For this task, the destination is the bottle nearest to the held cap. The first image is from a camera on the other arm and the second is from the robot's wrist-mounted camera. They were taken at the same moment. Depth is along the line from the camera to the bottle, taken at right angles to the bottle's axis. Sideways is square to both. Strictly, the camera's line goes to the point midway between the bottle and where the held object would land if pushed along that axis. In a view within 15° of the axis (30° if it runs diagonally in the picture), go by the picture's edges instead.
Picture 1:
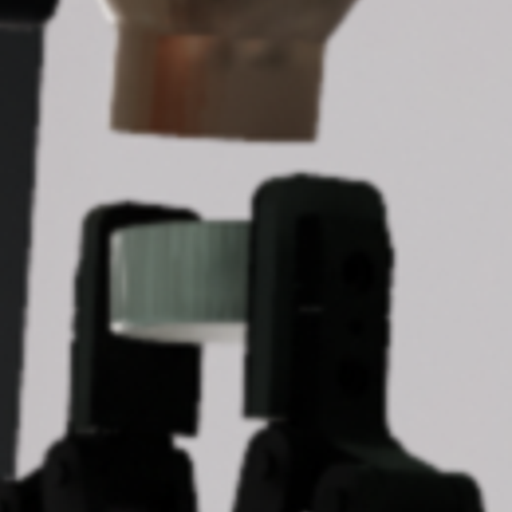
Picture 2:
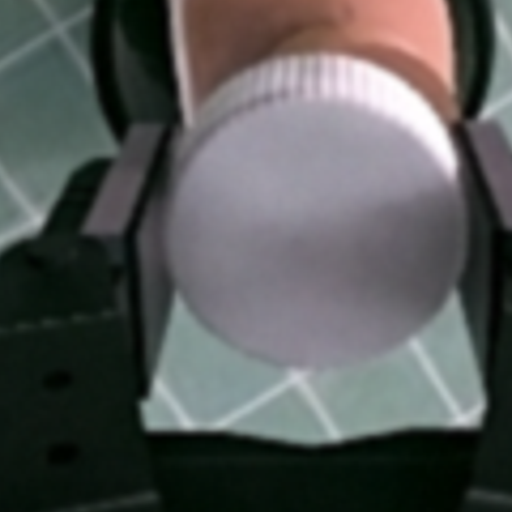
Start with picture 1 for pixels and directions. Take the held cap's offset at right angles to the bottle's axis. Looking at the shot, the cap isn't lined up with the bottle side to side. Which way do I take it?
Left

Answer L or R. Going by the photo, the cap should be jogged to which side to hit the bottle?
L

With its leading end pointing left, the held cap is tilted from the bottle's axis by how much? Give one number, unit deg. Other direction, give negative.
+3

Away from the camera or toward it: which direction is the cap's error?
Toward the camera.

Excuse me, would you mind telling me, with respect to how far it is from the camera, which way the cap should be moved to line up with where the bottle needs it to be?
Farther from the camera

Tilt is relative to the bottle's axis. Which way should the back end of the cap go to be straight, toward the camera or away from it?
Away from the camera, by 10°.

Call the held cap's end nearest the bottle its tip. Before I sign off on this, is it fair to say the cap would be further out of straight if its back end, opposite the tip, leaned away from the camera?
No

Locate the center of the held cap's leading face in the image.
[237, 235]

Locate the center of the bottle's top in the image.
[211, 136]

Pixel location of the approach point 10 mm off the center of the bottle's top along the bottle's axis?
[206, 199]

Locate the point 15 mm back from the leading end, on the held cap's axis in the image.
[233, 329]

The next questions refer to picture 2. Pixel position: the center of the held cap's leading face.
[315, 188]

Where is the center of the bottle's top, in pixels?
[359, 149]

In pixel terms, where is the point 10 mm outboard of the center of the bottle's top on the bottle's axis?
[372, 170]

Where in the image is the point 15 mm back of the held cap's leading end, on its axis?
[314, 236]

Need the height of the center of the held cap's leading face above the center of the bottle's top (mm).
15.1 mm

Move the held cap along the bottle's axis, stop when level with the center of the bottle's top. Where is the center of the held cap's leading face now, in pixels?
[299, 155]

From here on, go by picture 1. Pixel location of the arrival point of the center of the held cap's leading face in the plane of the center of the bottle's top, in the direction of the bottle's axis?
[245, 139]
